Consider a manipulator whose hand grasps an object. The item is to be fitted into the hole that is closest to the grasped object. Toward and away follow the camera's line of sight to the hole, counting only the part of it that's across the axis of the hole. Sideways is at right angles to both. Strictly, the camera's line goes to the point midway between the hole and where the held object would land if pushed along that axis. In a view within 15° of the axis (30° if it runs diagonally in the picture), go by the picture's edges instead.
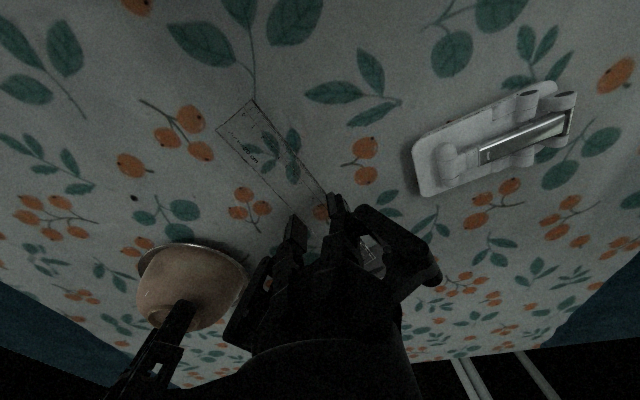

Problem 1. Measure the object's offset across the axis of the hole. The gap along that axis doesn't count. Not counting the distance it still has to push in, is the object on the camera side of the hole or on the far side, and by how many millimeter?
On the far side, 13.4 mm.
